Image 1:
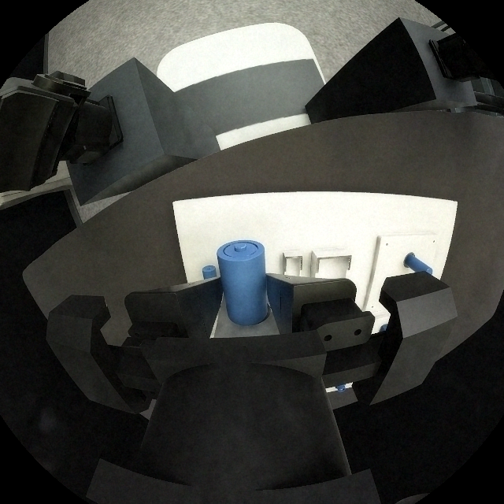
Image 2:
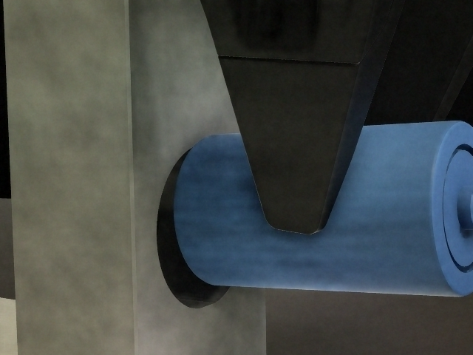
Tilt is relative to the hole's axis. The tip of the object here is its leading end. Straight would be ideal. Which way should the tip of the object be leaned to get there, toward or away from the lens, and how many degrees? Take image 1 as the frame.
Toward the lens, 4°
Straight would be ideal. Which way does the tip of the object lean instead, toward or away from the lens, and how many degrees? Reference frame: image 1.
Away from the lens, 4°
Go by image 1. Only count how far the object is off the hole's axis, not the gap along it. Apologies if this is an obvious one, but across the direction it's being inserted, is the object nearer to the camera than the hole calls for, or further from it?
nearer
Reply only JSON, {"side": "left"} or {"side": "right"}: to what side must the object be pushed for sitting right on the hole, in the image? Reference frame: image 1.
{"side": "right"}
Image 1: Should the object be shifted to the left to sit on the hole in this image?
No
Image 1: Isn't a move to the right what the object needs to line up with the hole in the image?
Yes
